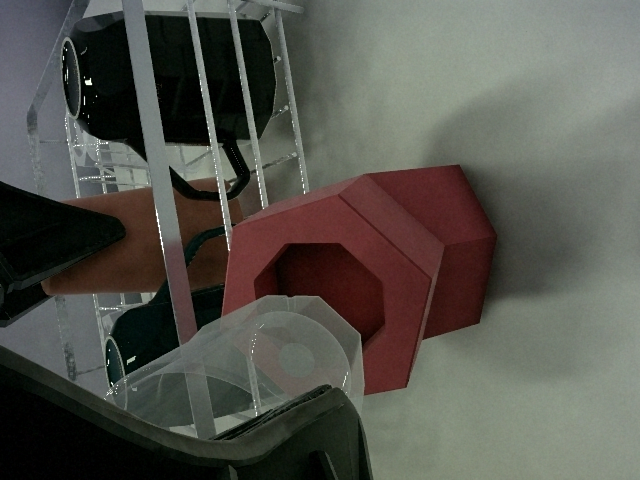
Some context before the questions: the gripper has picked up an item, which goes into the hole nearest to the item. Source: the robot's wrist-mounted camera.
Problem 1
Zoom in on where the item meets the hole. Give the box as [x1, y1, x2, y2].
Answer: [190, 210, 460, 480]
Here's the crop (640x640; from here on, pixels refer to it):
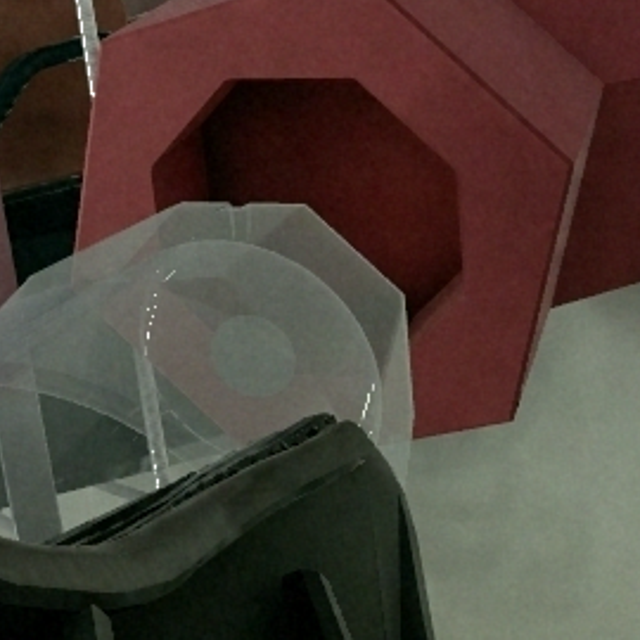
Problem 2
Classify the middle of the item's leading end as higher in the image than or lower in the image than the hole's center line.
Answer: Lower
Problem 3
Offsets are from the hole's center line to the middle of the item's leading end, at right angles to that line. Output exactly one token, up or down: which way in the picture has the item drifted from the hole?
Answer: down
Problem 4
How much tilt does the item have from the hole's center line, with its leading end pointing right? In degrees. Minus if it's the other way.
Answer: 0
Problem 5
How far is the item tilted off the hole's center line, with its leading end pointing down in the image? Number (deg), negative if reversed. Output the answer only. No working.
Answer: 0
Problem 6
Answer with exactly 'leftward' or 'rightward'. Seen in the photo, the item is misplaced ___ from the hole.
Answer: rightward
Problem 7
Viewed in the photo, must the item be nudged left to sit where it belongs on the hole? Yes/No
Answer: Yes
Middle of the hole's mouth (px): x=303, y=231
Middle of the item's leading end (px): x=258, y=347
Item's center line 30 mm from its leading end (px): x=183, y=452
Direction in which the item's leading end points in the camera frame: [0.28, -0.26, 0.92]
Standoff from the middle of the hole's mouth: 3.2 cm
